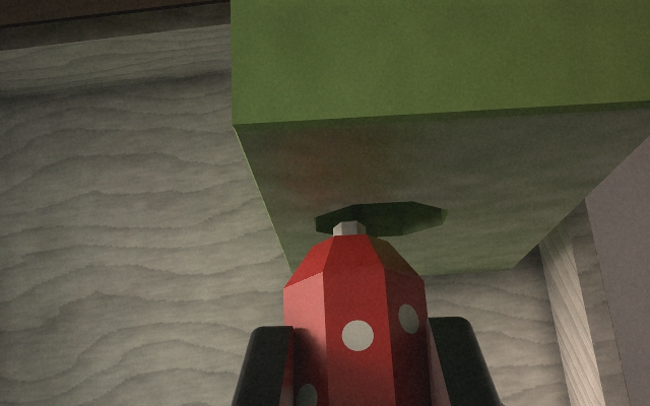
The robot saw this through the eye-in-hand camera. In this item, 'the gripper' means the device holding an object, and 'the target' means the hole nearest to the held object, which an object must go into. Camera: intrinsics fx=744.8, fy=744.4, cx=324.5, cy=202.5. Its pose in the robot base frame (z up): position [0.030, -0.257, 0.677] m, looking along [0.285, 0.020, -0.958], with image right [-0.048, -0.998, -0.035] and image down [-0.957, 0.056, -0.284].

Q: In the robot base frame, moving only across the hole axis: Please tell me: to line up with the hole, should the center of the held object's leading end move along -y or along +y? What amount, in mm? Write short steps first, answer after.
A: Move right ≈ 5.4 mm, along [0.00, -1.00, 0.03]
Move to the far side ≈ 3.3 mm, along [0.00, -0.03, -1.00]
y: 5.4 × -1.0 + 3.3 × -0.03 = -5.5 mm
Answer: 5.5 mm -y
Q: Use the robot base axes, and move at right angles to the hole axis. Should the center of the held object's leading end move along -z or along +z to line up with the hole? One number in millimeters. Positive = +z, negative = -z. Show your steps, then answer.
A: Move right ≈ 5.4 mm, along [0.00, -1.00, 0.03]
Move to the far side ≈ 3.3 mm, along [0.00, -0.03, -1.00]
z: 5.4 × 0.03 + 3.3 × -1.0 = -3.1 mm
Answer: -3.1
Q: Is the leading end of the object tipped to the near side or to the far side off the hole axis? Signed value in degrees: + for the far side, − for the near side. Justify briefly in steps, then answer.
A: Leading end at (349, 226)
20 mm back along its center line: (356, 342)
If it were straight, that would be at (356, 346)
The difference has a component of 2.1 px to the near side
At about 0.65 px/mm, that's 2.1 / 0.65 = 3.2 mm
Its tail end leans asin(3.2 / 20) = 9° that way, so its leading end points to the far side
Answer: 9
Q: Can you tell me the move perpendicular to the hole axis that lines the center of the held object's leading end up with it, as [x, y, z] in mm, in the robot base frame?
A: [0.0, -5.5, -3.2]
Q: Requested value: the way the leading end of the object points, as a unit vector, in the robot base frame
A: [0.99, 0.01, -0.16]
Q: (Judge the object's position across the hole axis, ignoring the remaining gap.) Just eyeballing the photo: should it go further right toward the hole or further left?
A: It should go further right.
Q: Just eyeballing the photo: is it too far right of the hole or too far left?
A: It's too far left.
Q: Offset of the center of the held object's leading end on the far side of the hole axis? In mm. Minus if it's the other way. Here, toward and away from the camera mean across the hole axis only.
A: -3.3
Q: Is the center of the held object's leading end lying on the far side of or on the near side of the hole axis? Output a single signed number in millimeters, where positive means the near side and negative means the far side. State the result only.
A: 3.3
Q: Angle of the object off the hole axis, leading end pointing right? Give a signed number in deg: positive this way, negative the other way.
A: -1
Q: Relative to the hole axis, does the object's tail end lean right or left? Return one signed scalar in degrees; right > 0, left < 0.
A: 1
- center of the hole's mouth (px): (380, 221)
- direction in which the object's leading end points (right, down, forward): [-0.05, -0.90, 0.44]
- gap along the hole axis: 1.4 mm
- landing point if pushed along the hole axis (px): (348, 218)
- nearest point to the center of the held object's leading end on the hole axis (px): (380, 229)
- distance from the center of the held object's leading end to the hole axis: 6.3 mm
